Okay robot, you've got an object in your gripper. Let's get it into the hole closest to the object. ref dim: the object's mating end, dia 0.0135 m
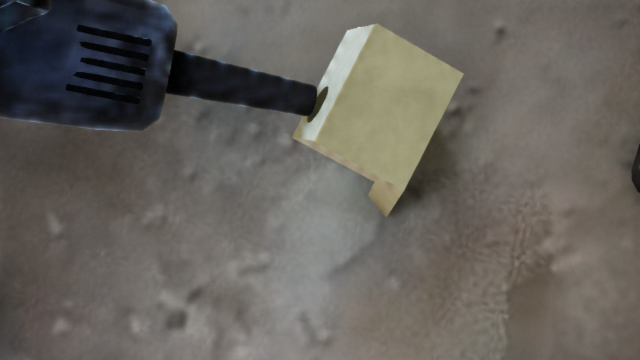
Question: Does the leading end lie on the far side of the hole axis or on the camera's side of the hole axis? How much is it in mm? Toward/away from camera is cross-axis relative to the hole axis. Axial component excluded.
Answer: 0.3 mm to the far side
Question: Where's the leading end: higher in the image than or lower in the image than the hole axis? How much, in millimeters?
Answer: 0.3 mm higher
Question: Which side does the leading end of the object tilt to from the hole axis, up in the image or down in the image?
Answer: Up
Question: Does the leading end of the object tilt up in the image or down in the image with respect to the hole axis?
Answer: Up
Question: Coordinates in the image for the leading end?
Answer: (313, 101)
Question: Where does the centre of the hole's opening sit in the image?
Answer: (317, 104)
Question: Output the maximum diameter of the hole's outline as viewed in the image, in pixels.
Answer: 42
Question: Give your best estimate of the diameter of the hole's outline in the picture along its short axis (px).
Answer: 9
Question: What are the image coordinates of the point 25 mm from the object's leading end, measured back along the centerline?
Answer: (247, 87)
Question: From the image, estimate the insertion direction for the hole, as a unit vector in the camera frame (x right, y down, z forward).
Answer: [0.86, 0.45, 0.25]
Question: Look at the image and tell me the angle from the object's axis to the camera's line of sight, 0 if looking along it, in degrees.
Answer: 79
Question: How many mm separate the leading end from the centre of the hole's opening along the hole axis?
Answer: 1.9 mm
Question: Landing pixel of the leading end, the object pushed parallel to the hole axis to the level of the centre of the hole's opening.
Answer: (317, 103)
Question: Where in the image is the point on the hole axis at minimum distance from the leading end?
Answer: (313, 102)
